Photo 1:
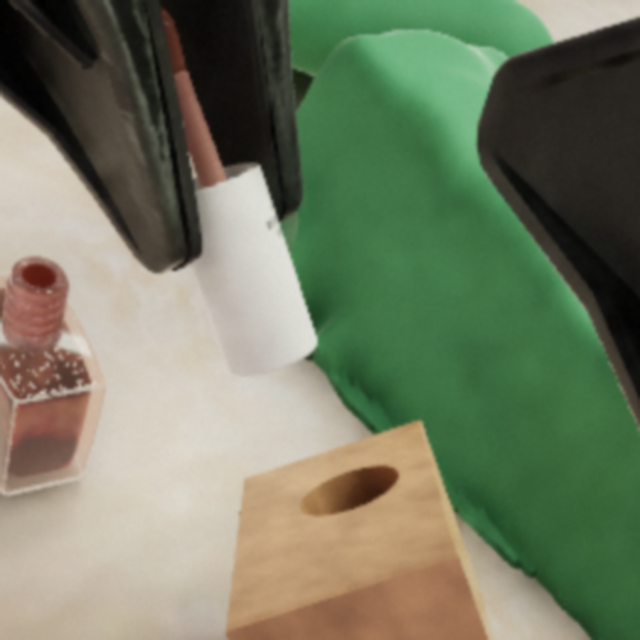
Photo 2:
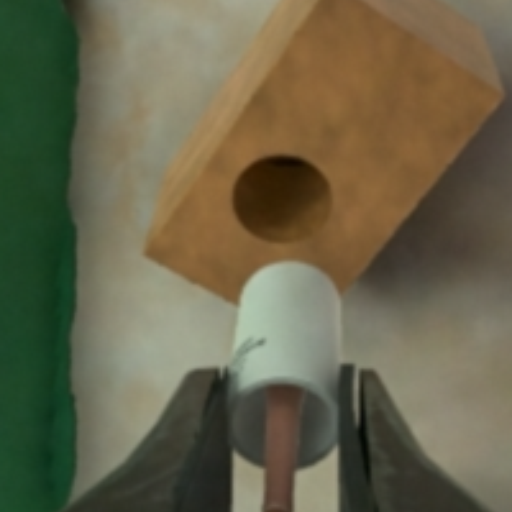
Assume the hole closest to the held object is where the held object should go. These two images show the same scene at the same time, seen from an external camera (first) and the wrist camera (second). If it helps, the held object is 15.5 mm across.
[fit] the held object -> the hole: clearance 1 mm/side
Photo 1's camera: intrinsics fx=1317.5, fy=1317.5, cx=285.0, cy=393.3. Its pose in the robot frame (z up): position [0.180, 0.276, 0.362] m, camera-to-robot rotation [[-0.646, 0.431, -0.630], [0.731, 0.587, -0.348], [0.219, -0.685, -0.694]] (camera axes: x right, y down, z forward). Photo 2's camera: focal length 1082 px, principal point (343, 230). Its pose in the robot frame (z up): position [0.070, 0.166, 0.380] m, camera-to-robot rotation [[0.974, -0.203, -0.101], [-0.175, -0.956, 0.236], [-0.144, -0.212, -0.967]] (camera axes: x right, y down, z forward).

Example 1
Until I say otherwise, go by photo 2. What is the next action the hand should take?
Swing the held object's tail end 3.2° to the far side, pivoting on its leading end. Shift the held object 2.3 mm left and 4.6 mm to the near side. Then guide it straight in.
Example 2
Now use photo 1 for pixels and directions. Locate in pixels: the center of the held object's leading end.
(274, 359)
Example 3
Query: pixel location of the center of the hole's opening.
(349, 490)
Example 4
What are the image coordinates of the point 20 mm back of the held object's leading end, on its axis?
(234, 245)
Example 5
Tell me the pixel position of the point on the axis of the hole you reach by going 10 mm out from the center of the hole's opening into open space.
(329, 436)
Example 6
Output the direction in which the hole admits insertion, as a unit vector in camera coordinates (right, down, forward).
[0.34, 0.90, 0.27]
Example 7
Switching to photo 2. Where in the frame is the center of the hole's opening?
(282, 200)
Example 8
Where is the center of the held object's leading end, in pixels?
(290, 303)
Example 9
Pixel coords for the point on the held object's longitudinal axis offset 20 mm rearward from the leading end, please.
(286, 376)
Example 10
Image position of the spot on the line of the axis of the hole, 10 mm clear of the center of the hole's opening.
(280, 229)
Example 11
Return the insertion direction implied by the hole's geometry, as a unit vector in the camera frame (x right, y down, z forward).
[-0.01, -0.50, 0.87]
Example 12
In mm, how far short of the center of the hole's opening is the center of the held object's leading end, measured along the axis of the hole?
24.8 mm
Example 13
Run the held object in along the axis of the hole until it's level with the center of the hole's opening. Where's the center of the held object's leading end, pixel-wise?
(294, 224)
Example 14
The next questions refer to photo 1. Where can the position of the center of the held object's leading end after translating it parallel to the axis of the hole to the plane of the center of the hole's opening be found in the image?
(324, 492)
